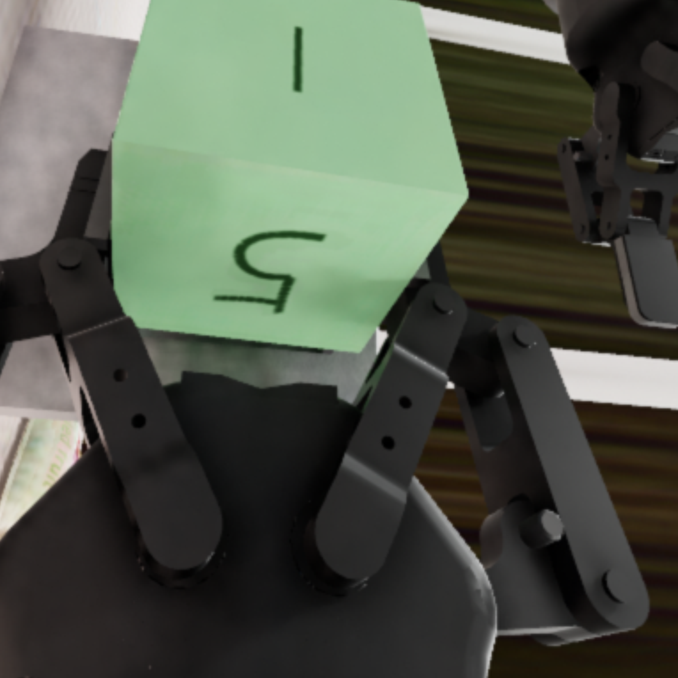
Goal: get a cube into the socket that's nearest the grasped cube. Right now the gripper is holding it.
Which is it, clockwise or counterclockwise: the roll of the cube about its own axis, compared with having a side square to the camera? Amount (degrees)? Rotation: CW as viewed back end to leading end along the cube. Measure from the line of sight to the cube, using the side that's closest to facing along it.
10 degrees counterclockwise

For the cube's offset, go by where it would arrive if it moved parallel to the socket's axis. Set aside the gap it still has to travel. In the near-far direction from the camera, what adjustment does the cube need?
Move it farther from the camera.

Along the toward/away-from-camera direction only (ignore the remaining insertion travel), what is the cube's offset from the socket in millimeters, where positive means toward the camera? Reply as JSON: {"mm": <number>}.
{"mm": 4.0}

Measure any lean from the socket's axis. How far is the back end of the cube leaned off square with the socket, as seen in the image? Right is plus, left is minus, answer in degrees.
2°

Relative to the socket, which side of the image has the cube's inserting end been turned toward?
Left

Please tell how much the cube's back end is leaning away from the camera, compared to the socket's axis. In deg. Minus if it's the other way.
14

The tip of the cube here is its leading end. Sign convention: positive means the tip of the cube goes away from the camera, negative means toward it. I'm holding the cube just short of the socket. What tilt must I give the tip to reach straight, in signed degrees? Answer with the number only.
14
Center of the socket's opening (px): (229, 237)
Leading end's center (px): (244, 238)
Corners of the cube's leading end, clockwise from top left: (148, 143), (345, 174), (360, 354), (109, 325)
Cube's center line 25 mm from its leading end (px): (259, 186)
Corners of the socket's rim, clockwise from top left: (137, 134), (335, 158), (332, 354), (100, 333)
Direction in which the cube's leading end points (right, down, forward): [-0.20, 0.63, 0.75]
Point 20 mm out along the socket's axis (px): (234, 210)
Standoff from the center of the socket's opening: 1.07 cm
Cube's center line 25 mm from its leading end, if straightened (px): (253, 202)
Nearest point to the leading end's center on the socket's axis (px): (231, 223)
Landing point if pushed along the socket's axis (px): (241, 251)
